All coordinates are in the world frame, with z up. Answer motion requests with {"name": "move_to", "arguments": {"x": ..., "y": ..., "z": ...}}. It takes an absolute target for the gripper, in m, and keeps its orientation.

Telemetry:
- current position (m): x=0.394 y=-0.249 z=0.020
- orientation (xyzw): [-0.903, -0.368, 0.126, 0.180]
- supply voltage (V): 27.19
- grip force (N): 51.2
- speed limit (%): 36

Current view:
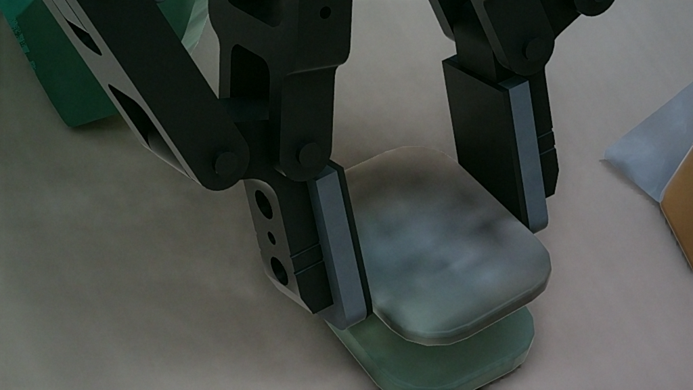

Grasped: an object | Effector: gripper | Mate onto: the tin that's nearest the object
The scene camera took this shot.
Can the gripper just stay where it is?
{"name": "move_to", "arguments": {"x": 0.394, "y": -0.249, "z": 0.020}}
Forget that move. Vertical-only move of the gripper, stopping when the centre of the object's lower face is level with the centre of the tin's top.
{"name": "move_to", "arguments": {"x": 0.394, "y": -0.249, "z": 0.007}}
